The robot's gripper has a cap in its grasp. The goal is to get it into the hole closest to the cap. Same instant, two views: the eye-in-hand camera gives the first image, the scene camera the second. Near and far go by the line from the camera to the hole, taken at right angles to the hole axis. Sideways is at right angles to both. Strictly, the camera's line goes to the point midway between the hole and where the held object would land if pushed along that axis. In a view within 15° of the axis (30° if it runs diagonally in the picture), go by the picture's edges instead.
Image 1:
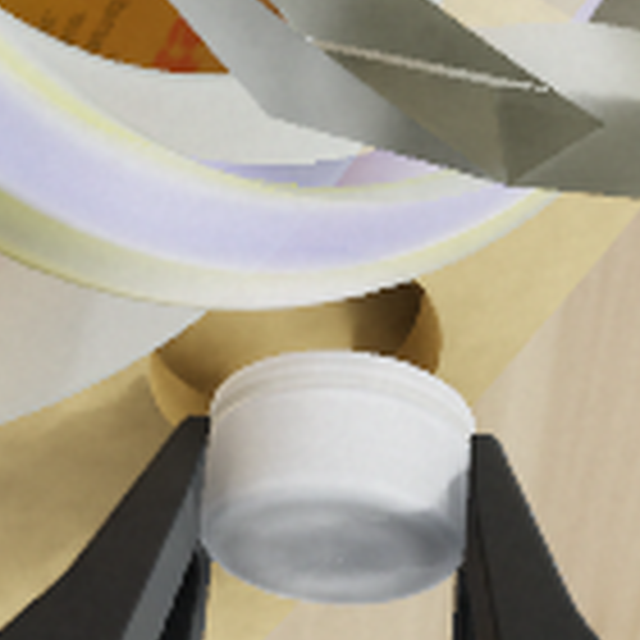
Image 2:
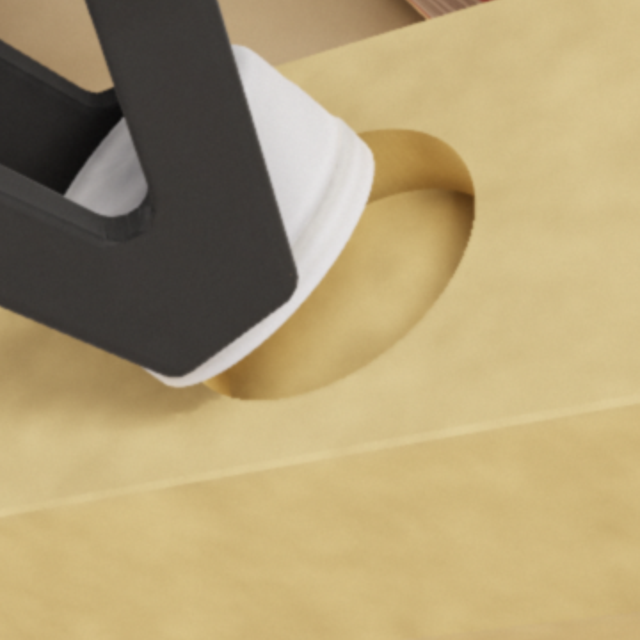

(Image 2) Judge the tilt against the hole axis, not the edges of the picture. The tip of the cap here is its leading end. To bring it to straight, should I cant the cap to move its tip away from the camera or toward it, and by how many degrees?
Tip away from the camera, 15°

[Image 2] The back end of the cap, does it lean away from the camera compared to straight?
Yes

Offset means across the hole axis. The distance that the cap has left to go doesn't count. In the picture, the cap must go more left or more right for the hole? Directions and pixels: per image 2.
More right

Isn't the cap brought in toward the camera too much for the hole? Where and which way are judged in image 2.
Yes

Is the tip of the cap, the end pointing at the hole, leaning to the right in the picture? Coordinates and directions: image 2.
Yes
